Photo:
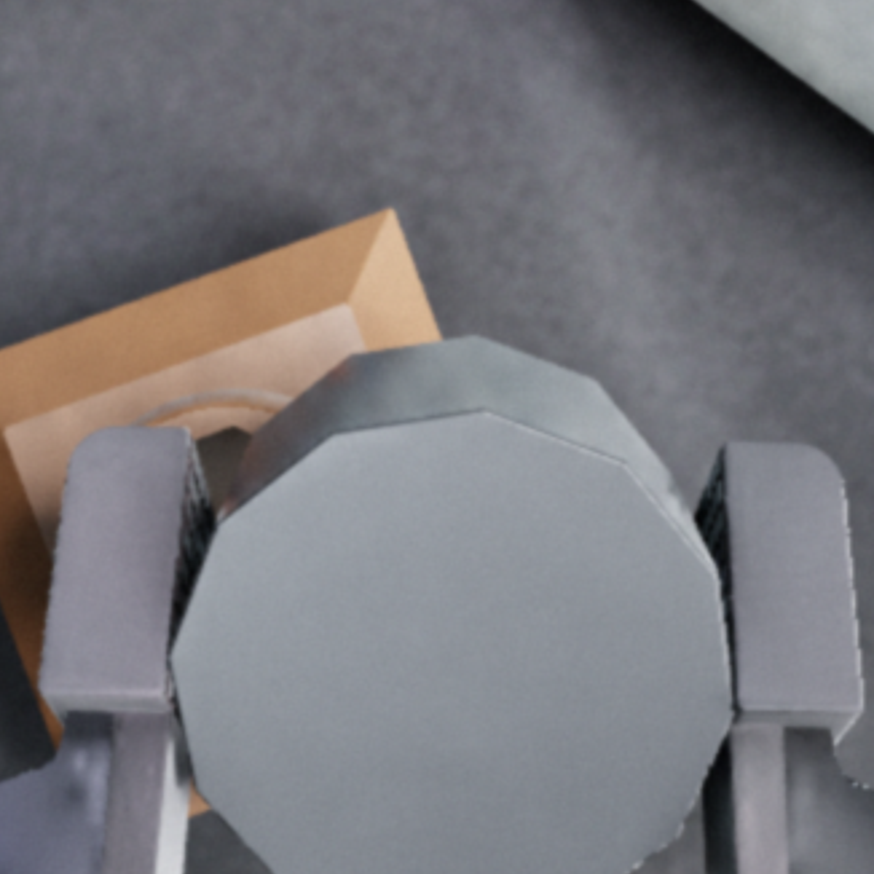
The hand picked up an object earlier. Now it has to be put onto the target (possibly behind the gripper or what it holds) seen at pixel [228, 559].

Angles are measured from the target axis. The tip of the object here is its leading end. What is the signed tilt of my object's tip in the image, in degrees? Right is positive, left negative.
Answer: 3.6°
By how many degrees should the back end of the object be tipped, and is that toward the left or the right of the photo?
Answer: 3.6°, toward the right.
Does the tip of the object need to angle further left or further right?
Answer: Further left
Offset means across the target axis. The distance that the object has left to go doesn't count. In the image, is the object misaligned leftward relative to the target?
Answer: No
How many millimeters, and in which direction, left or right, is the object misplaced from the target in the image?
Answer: 17 mm, right
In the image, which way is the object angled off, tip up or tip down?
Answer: Tip up
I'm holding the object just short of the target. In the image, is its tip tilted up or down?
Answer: Up
